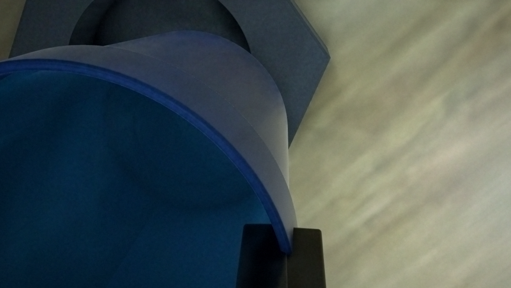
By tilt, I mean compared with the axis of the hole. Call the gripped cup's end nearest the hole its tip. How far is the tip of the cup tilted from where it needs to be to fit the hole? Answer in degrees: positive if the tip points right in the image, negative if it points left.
+4°

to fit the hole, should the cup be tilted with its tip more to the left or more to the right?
left

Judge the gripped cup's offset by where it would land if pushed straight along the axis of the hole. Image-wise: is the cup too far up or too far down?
Too far down

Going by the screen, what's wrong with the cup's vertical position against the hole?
It's low

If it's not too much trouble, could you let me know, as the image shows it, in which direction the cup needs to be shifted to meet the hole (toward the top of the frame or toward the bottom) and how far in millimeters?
Toward the top of the frame, 11 mm

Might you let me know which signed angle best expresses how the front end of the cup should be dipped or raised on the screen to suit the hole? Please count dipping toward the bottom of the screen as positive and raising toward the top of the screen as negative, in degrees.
+7°

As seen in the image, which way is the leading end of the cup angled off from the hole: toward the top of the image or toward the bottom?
top

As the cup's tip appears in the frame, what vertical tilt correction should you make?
Tip tilted down

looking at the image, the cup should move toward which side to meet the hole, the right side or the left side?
the left side

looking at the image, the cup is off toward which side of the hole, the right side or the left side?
the right side

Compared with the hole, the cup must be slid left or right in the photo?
Left
